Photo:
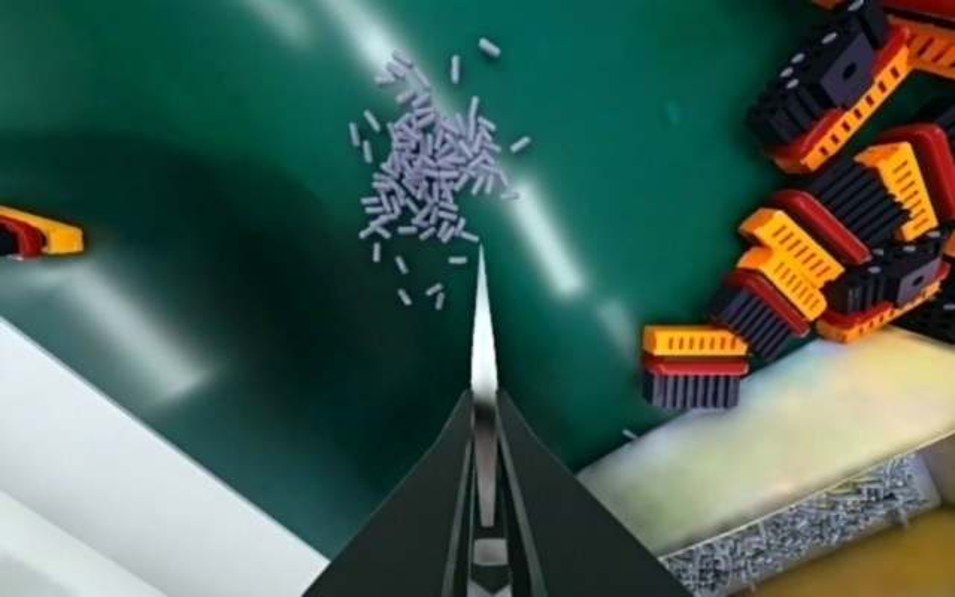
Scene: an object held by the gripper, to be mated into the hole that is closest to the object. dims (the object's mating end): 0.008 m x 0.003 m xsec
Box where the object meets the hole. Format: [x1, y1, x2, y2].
[430, 430, 580, 580]
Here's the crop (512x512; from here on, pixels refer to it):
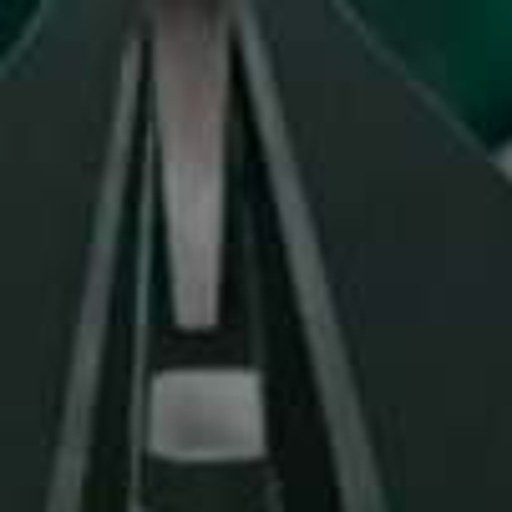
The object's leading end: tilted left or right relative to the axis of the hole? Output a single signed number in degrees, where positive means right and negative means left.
-3
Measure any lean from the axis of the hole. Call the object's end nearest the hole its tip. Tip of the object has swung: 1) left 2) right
1
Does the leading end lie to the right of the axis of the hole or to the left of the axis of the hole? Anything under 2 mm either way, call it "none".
none
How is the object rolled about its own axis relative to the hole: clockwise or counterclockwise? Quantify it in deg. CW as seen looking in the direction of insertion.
counterclockwise, 1°
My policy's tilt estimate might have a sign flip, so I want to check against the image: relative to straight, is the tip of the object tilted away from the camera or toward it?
The tip is tilted away from the camera.
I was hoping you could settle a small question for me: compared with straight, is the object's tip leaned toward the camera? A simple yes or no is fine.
No
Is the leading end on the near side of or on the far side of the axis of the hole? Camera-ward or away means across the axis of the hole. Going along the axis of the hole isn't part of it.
far side
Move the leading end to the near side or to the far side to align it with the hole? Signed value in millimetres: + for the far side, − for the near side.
-8.7
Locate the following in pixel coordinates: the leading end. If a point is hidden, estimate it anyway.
[196, 320]
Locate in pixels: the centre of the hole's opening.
[213, 412]
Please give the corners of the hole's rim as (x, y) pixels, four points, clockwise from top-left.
[160, 375], [267, 373], [271, 451], [156, 453]
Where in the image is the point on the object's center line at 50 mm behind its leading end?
[189, 9]
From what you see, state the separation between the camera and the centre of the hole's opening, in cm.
15.9 cm
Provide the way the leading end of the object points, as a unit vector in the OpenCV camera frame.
[0.03, 0.95, 0.31]
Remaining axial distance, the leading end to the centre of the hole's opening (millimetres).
3.3 mm
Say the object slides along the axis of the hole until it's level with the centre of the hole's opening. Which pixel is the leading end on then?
[198, 339]
